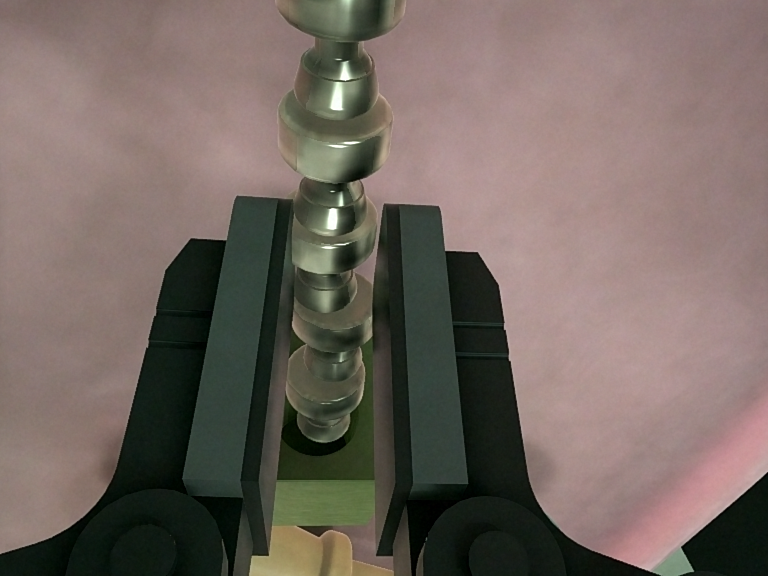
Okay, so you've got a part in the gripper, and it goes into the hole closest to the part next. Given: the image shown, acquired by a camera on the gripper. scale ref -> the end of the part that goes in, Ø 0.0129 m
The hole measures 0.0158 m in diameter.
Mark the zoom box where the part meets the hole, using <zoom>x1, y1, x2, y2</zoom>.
<zoom>120, 206, 490, 576</zoom>
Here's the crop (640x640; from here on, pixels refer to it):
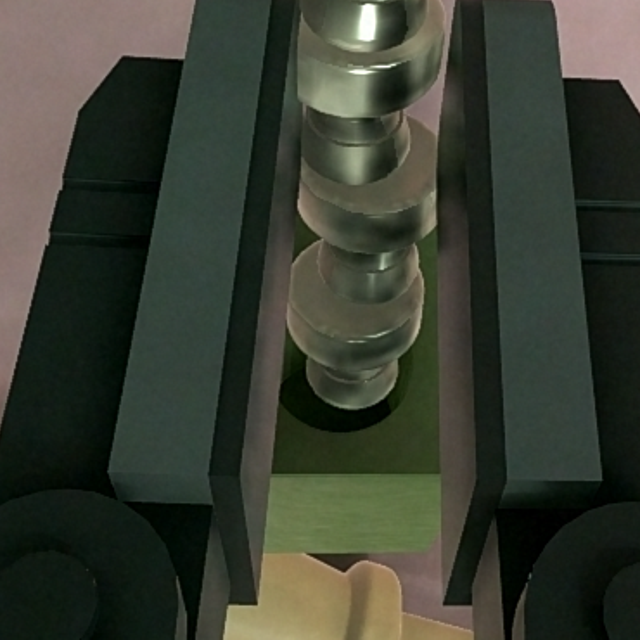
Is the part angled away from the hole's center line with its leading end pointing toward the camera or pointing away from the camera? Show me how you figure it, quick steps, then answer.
If it were straight, the part would be seen about 19° from end-on
It's seen about 32° from end-on
Its tail end leans 32 - 19 = 13° away from the camera, so its leading end points toward the camera
=> toward
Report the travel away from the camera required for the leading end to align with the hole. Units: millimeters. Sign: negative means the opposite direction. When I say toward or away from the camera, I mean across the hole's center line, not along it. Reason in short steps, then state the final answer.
Leading end at [352, 377], hole at [341, 361]
Gap along the axis ≈ 5.2 mm
Pushed straight in, it lands at [348, 393]
Its miss has a component of 30.0 px toward the camera
Scale that way ≈ 8.99 px/mm
Offset = 30.0 / 8.99 = 3.3 mm
=> 3.3
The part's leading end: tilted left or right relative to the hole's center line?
right
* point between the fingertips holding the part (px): [370, 145]
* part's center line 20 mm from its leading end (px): [357, 258]
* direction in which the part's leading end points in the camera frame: [-0.09, 0.68, 0.73]
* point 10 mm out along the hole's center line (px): [347, 327]
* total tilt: 14 degrees
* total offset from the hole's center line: 3.7 mm
